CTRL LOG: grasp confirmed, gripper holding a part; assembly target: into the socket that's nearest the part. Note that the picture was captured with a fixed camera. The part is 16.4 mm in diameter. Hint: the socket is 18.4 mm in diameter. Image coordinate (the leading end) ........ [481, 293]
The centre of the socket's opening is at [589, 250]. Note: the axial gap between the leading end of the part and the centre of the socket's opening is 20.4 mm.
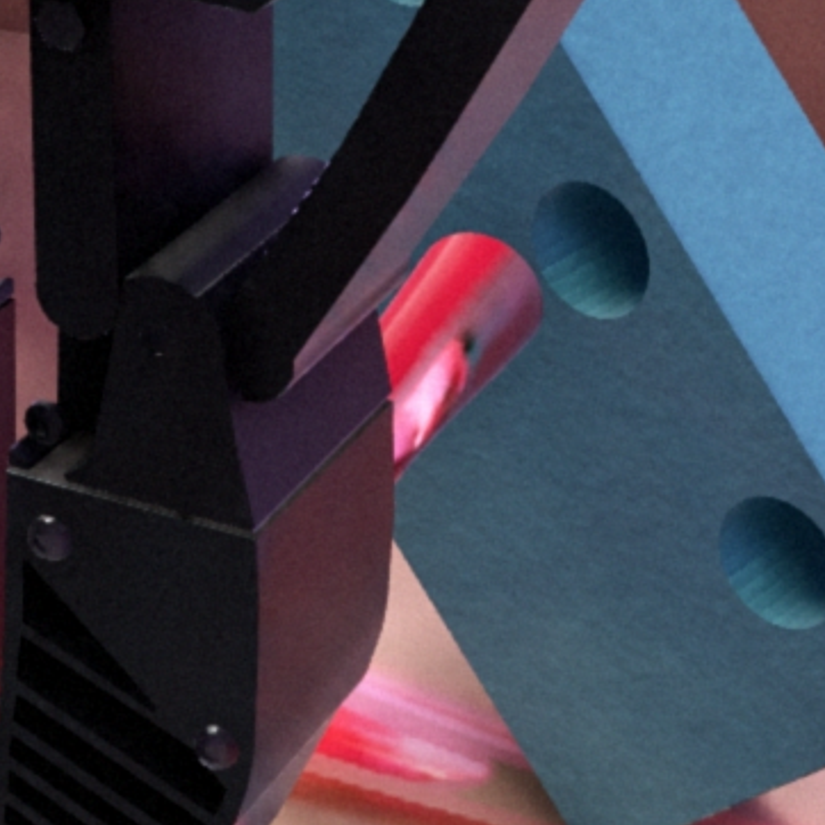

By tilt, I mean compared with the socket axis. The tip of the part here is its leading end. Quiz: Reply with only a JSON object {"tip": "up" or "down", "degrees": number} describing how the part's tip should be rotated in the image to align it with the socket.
{"tip": "down", "degrees": 13.0}

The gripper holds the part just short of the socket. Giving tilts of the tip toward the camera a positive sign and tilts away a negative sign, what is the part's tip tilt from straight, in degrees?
-12.6°

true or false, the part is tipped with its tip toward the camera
false

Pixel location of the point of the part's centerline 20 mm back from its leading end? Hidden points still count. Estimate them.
[420, 373]

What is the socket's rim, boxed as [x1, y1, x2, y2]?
[531, 181, 649, 318]

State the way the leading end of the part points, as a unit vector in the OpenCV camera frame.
[0.34, -0.52, 0.79]

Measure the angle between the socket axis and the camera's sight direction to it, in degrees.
44.0°

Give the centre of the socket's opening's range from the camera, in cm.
41.7 cm

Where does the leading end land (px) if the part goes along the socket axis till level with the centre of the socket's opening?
[583, 234]
